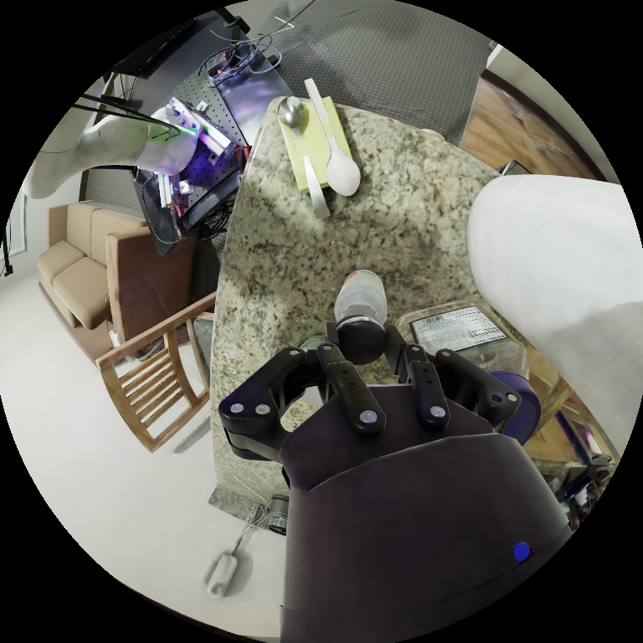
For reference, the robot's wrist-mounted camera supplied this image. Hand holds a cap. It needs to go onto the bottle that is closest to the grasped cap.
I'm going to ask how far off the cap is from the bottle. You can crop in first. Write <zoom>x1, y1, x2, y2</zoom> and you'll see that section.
<zoom>310, 290, 410, 390</zoom>
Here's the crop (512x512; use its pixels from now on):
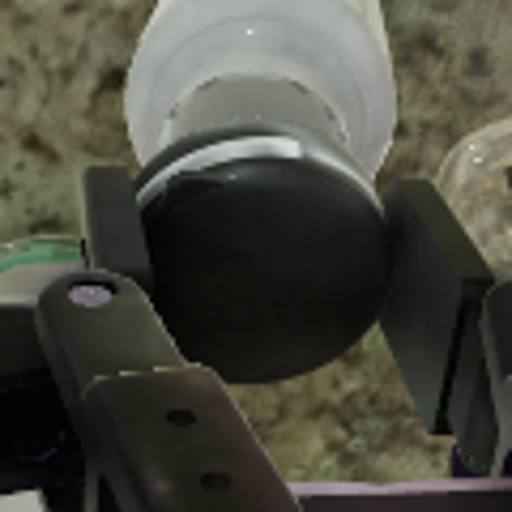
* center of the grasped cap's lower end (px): (248,229)
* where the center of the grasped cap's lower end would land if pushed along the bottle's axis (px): (254,178)
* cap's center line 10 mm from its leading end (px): (255,270)
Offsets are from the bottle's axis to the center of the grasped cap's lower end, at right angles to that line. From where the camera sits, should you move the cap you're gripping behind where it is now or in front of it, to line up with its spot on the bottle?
In front
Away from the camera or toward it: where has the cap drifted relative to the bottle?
Away from it
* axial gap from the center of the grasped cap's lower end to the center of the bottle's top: 19 mm
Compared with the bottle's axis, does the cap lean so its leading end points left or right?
left
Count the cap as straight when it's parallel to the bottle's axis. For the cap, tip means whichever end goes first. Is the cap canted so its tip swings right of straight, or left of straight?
Left
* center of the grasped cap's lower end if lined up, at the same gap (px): (246,211)
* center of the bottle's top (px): (252,162)
